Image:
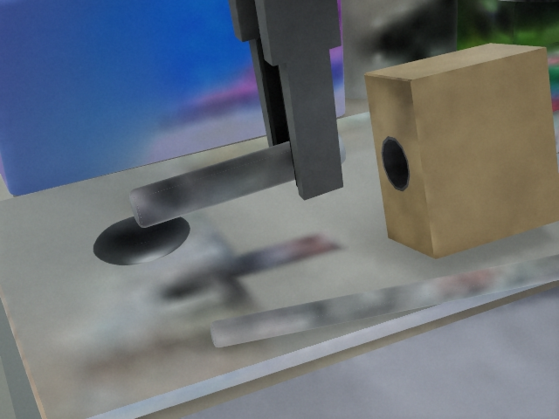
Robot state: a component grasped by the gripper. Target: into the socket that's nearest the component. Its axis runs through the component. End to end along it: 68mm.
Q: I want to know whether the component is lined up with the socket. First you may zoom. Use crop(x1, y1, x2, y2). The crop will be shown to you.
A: crop(210, 0, 460, 250)
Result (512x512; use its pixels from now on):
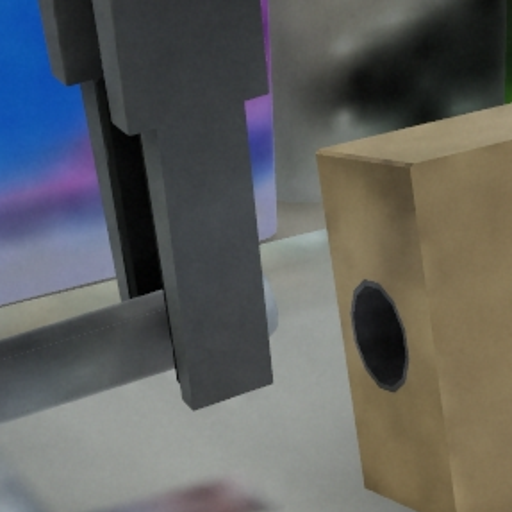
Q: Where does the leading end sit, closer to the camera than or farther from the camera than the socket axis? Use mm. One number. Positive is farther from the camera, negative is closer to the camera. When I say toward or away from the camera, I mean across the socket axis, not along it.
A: -2
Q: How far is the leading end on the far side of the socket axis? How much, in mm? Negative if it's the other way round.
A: -2
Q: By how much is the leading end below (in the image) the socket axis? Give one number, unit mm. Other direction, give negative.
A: -10
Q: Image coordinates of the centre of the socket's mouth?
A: [379, 336]
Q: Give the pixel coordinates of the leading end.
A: [264, 298]
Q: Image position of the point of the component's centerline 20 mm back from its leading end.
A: [145, 336]
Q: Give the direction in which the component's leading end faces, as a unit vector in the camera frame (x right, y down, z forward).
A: [0.91, -0.30, 0.28]
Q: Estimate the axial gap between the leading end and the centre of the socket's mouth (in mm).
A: 18
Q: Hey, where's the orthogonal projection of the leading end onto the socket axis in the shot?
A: [276, 364]
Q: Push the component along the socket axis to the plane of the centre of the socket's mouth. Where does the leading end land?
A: [368, 271]
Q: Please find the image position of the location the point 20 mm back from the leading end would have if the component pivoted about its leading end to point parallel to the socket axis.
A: [146, 329]
